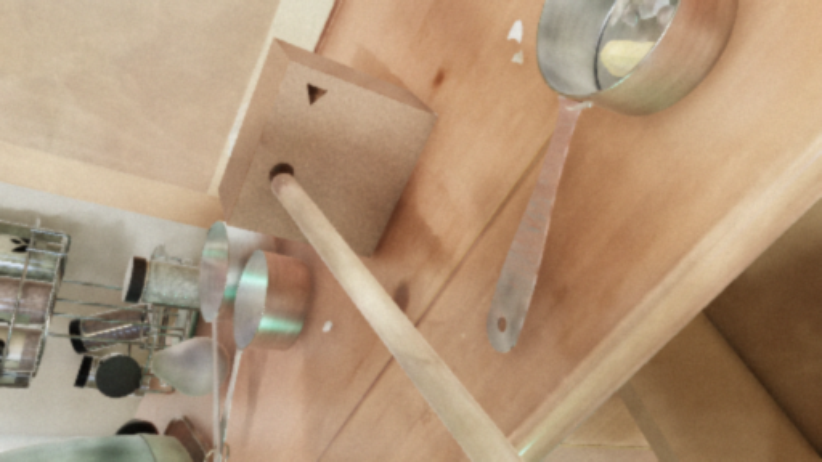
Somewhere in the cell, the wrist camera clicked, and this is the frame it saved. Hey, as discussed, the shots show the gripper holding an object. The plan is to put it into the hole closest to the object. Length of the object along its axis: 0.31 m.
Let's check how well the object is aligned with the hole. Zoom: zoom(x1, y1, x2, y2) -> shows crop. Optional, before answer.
zoom(200, 80, 370, 250)
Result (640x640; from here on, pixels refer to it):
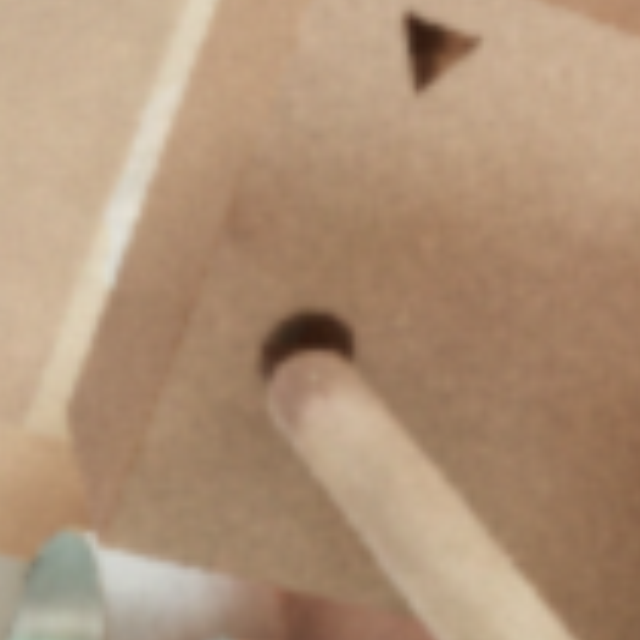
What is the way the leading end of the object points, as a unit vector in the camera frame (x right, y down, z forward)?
[-0.50, -0.52, 0.69]
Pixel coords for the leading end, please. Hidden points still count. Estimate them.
(303, 381)
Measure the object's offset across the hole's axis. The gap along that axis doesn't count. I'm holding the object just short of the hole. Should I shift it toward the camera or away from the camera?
I should shift it away from the camera.
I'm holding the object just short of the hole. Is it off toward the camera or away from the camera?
It's off toward the camera.
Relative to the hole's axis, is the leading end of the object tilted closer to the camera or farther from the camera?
Closer
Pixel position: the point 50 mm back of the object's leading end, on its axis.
(463, 589)
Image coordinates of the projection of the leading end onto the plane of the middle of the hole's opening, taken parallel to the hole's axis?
(275, 317)
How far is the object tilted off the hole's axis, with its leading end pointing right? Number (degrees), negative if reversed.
-8
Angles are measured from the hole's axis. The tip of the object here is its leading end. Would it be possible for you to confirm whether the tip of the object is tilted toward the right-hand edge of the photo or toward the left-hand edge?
It is tilted toward the left-hand edge.
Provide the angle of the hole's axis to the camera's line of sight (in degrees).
27°
